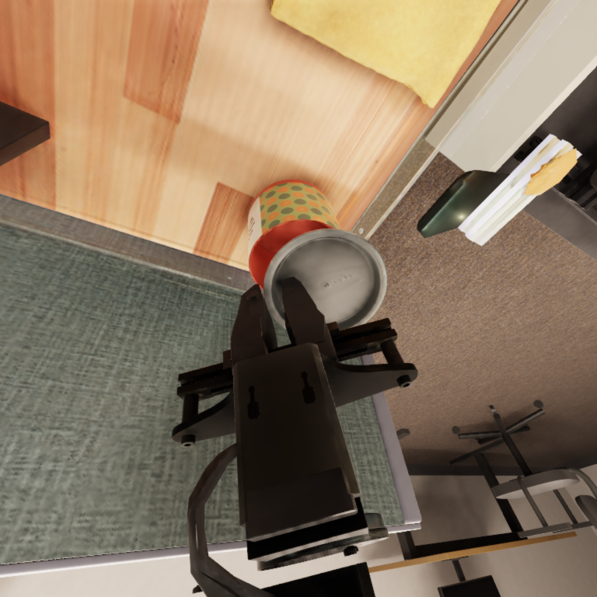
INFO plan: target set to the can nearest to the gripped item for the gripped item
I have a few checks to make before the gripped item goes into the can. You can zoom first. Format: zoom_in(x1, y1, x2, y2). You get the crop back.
zoom_in(140, 110, 400, 370)
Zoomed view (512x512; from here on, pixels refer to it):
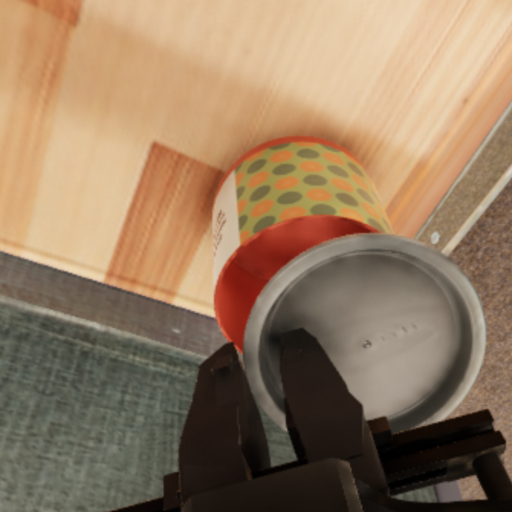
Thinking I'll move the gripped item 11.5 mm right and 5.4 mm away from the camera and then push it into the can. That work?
No. That move goes the wrong way. Swing the gripped item's back end 16 degrees away from the camera, pivoting on its leading end. Move the gripped item 11.5 mm left and 5.4 mm away from the camera. Then push it straight in.
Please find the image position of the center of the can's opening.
(313, 303)
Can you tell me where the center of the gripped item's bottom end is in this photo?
(362, 343)
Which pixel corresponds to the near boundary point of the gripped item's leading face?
(342, 250)
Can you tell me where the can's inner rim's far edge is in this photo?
(330, 367)
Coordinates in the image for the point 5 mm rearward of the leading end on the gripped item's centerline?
(365, 352)
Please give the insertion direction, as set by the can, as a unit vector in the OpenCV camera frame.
[-0.13, -0.71, 0.69]
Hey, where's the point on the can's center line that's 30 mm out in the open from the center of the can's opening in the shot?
(326, 369)
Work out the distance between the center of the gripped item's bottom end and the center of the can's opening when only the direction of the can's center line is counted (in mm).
28.8 mm
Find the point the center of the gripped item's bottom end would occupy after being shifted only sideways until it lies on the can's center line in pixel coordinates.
(326, 366)
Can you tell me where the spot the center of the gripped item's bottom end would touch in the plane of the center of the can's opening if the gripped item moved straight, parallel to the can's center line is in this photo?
(345, 281)
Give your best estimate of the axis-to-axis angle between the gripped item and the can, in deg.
16 degrees
